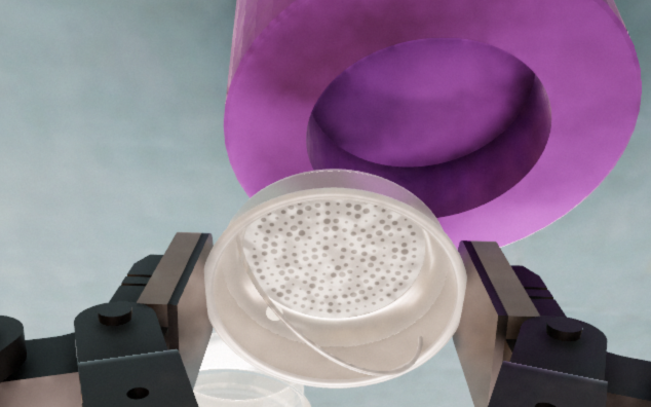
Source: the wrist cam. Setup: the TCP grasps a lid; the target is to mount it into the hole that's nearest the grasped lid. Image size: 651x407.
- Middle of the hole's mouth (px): (426, 139)
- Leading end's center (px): (333, 251)
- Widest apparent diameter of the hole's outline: 247 px
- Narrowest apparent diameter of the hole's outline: 178 px
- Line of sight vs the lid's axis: 39 deg
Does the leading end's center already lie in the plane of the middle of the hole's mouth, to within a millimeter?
No
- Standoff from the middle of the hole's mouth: 25.1 mm
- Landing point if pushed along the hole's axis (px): (331, 167)
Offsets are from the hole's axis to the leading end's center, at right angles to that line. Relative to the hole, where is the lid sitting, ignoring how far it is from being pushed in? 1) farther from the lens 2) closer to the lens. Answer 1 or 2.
1
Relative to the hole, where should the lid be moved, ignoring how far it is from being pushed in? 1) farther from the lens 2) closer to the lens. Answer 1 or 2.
2
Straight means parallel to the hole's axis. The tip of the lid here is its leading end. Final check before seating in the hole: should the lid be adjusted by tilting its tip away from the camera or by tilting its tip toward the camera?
It should be adjusted by tilting its tip 12° toward the camera.
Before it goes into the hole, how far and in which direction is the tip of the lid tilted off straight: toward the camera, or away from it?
12° away from the camera
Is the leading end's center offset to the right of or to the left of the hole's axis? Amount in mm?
21.8 mm left
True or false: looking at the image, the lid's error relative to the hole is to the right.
False
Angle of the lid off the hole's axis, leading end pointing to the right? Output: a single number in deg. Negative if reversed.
0
